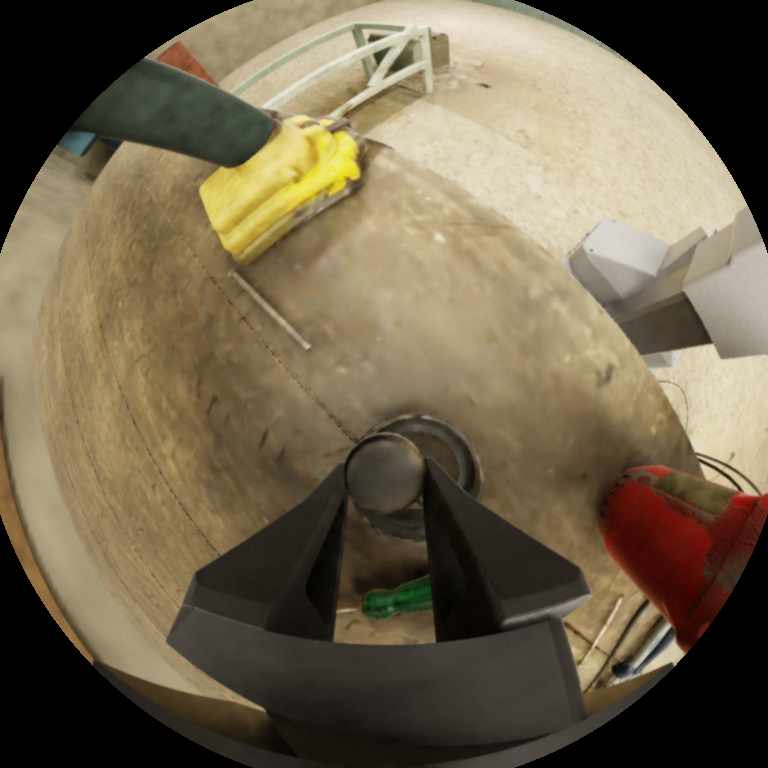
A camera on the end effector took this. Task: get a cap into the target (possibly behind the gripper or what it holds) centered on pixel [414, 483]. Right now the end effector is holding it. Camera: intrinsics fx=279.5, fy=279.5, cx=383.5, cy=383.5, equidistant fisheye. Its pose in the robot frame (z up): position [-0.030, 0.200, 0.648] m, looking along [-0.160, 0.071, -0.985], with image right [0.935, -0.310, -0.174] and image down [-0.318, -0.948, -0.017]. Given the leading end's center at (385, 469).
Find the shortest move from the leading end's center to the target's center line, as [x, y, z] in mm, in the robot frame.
[8.0, -12.0, 0.0]

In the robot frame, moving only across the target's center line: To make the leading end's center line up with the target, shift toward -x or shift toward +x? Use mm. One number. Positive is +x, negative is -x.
+8.0

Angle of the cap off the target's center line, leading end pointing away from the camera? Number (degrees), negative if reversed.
+4

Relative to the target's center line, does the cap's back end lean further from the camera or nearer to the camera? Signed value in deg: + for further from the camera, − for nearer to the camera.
-4

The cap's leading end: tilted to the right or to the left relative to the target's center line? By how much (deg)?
Left, 9°

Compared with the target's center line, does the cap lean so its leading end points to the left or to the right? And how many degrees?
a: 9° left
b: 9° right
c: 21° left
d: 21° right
a

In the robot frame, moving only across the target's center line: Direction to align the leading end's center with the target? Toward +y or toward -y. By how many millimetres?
-y, 12.0 mm

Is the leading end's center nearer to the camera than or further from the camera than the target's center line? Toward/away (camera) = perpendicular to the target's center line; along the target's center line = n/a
Nearer

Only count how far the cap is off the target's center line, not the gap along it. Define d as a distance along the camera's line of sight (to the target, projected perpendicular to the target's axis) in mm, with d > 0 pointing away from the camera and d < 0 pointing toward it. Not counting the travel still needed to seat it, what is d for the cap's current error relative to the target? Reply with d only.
-4.6

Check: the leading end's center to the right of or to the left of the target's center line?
Left

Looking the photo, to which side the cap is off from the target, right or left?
Left

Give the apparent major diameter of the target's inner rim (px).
130 px

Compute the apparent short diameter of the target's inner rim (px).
121 px

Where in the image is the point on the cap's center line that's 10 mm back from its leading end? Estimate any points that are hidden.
(385, 476)

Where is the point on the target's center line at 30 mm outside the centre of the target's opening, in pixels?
(408, 511)

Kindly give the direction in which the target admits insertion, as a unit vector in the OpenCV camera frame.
[0.17, 0.02, 0.98]

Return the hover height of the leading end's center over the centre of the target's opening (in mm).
10.1 mm

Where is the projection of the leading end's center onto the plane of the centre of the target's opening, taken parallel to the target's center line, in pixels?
(389, 463)
